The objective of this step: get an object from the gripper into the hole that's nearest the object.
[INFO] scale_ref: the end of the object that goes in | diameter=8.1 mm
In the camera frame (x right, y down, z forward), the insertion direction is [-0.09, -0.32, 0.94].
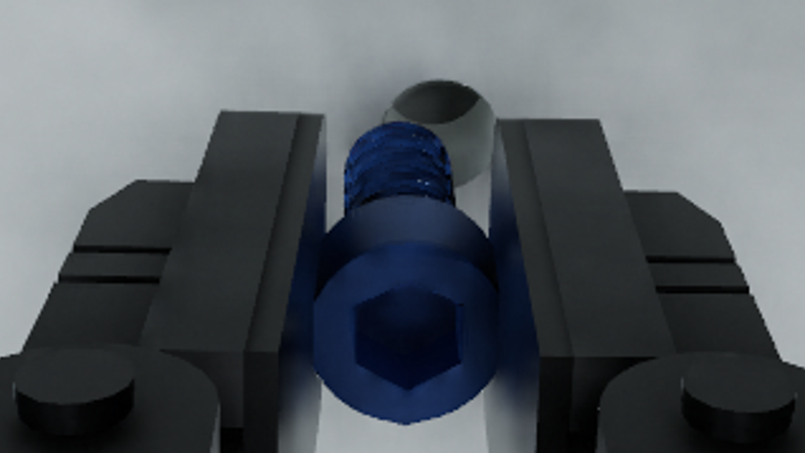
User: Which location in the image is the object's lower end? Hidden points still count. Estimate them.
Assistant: (397,168)
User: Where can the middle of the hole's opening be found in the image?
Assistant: (439,135)
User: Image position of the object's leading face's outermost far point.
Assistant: (401,217)
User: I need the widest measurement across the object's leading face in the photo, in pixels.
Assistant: 108
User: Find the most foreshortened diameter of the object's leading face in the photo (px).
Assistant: 98
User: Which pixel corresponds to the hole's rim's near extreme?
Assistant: (435,81)
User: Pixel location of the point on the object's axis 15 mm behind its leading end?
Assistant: (402,248)
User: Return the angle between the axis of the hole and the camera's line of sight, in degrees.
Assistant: 21
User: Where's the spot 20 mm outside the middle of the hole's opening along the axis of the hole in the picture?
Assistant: (451,242)
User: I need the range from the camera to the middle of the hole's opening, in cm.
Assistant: 14.3 cm
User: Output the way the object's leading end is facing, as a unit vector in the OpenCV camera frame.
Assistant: [-0.10, -0.32, 0.94]
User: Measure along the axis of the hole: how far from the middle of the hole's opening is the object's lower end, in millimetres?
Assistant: 2.3 mm
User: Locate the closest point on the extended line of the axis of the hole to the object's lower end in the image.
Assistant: (440,146)
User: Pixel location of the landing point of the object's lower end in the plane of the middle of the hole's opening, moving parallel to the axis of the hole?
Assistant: (397,157)
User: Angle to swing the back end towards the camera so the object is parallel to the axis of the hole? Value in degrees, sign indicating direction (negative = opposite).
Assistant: 0
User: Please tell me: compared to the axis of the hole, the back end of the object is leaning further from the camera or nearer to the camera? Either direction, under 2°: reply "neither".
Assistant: neither
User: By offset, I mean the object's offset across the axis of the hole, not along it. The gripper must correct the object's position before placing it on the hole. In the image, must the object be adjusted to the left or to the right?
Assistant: To the right
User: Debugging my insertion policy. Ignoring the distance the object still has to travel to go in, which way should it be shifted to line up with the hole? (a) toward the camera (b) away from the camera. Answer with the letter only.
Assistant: a
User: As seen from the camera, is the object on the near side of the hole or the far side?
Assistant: far
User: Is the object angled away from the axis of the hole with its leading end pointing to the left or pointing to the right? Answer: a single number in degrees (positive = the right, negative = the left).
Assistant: 0
